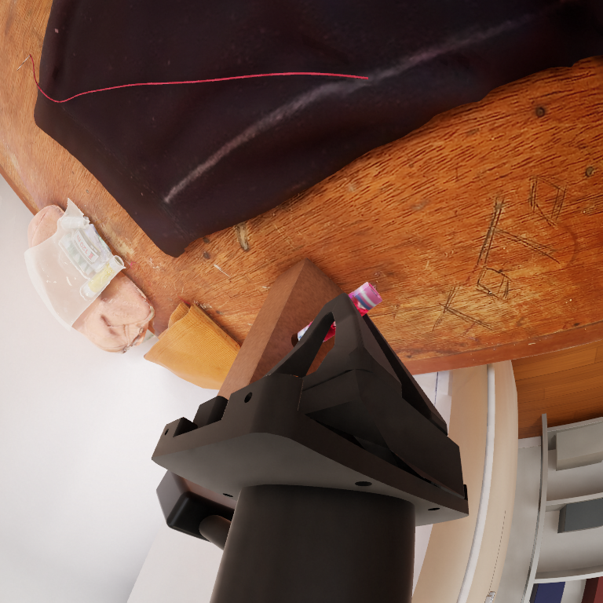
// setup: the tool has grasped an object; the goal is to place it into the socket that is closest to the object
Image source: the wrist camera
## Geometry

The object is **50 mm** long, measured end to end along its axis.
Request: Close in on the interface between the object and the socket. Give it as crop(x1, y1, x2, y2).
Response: crop(240, 270, 380, 410)
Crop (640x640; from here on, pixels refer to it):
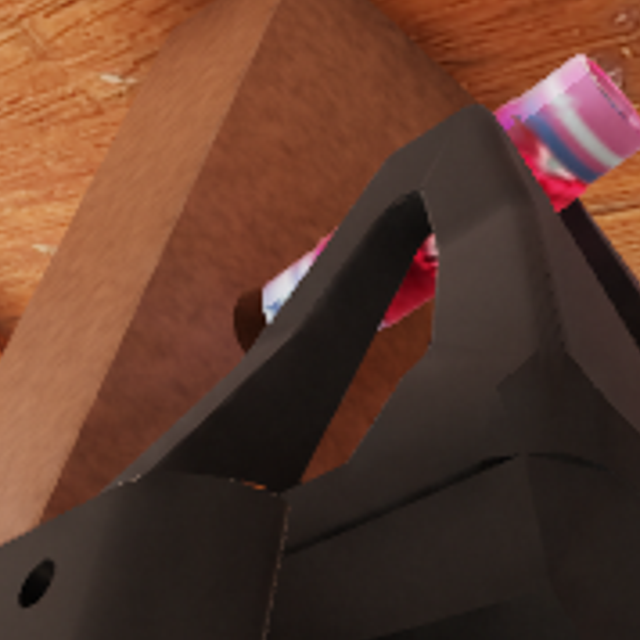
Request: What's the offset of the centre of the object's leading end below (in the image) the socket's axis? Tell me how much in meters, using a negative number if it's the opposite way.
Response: -0.0006
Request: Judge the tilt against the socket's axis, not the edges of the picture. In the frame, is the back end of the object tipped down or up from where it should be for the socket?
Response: up
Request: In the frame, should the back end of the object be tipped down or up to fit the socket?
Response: down
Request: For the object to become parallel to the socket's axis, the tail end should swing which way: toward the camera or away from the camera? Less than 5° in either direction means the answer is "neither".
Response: toward
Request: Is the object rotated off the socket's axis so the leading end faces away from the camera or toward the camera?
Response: toward
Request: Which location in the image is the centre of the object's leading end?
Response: (295, 324)
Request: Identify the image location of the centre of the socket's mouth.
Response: (280, 335)
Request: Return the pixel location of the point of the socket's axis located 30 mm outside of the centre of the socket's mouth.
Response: (449, 274)
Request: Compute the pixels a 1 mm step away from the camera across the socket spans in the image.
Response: 5.9
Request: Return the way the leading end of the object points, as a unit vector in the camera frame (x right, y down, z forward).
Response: [-0.70, 0.56, 0.44]
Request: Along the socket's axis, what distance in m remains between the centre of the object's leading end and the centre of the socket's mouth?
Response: 0.0041 m
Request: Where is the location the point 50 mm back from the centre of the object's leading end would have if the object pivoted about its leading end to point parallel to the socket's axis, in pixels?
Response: (613, 205)
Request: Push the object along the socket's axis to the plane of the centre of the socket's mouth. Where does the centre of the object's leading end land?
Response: (275, 332)
